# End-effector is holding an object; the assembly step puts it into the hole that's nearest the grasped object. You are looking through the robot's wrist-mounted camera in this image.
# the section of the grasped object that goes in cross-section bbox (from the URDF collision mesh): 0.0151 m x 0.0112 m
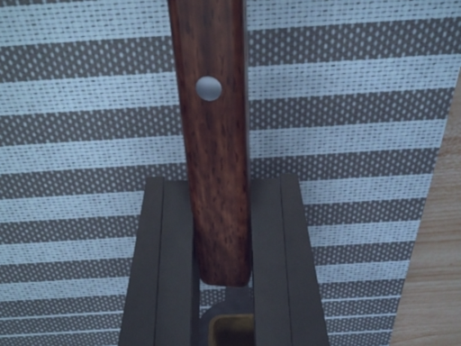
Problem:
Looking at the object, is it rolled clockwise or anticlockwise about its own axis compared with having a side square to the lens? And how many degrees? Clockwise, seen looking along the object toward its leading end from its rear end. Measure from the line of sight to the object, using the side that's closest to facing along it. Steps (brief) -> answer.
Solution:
Across its leading end, its midline runs from (203, 275) to (249, 279)
Square to the camera, that would run from (203, 279) to (249, 275)
So it's rolled about 11° clockwise
Answer: clockwise, 11°
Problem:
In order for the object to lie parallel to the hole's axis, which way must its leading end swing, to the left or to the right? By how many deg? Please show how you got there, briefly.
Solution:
Leading end at (226, 277)
50 mm back along its center line: (216, 130)
If it were straight, that would be at (214, 125)
The difference has a component of 2.3 px to the right
At about 4.41 px/mm, that's 2.3 / 4.41 = 0.5 mm
Its rear end leans asin(0.5 / 50) = 1° that way, so its leading end points to the left
Answer: right, 1°
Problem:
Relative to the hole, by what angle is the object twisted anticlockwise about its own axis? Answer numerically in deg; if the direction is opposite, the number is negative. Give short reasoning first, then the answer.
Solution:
Across its leading end, its midline runs from (203, 275) to (249, 279)
Matched to the hole, that would run from (203, 278) to (249, 277)
So it's rolled about 8° clockwise
Answer: -8
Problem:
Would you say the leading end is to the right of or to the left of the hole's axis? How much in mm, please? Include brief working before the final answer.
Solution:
Leading end at (226, 277), hole at (237, 332)
Gap along the axis ≈ 26.1 mm
Pushed straight in, it lands at (231, 332)
Its miss has a component of 6.6 px to the left
Scale that way ≈ 3.05 px/mm
Offset = 6.6 / 3.05 = 2.2 mm
Answer: left, 2.2 mm
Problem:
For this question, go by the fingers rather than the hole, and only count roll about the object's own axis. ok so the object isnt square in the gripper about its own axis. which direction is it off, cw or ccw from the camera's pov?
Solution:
cw
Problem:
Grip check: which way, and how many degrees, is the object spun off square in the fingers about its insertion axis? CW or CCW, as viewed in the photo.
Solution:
CW 8°
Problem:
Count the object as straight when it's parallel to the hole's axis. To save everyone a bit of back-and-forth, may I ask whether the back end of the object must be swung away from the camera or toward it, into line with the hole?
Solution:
Away
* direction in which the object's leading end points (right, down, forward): [0.04, 0.81, 0.59]
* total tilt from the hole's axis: 3°
